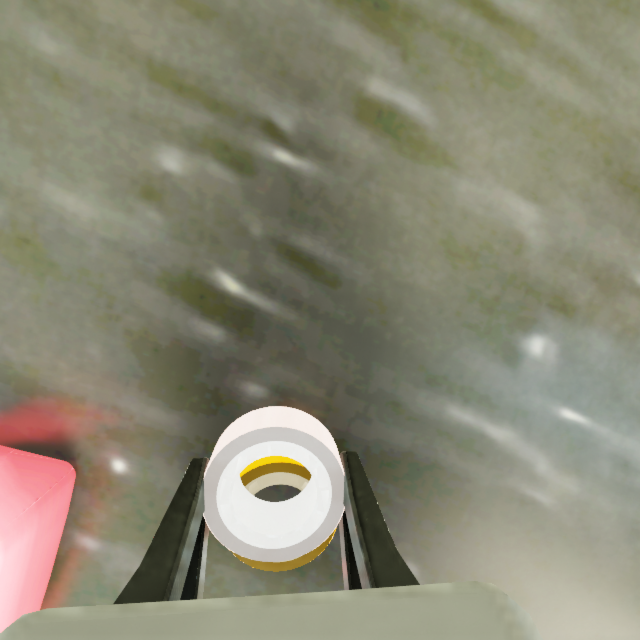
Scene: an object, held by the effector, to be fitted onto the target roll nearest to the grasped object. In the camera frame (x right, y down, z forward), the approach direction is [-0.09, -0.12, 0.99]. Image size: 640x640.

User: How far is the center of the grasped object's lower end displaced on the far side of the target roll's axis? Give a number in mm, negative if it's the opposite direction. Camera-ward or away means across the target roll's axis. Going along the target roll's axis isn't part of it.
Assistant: -20.2

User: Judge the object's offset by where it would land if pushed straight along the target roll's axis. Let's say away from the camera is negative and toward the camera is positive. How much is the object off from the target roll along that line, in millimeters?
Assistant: +20.2 mm

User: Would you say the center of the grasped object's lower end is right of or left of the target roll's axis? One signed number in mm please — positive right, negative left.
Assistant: -1.7

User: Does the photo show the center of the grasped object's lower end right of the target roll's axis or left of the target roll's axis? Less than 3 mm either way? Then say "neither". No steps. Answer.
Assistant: neither

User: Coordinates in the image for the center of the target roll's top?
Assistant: (279, 517)

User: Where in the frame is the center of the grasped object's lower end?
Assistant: (276, 467)

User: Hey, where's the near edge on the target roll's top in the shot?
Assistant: (281, 460)

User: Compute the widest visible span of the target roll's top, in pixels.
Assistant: 121 px

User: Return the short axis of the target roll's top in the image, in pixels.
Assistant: 110 px

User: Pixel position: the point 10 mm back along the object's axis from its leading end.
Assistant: (275, 483)

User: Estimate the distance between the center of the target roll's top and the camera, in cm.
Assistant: 15.6 cm

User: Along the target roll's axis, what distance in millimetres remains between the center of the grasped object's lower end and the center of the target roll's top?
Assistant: 2.3 mm

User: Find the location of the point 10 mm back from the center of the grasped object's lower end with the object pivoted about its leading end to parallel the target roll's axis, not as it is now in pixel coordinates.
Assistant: (275, 483)

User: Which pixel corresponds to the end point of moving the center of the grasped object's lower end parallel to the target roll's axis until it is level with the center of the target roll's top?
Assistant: (276, 464)

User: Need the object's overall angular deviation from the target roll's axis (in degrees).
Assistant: 0.2°
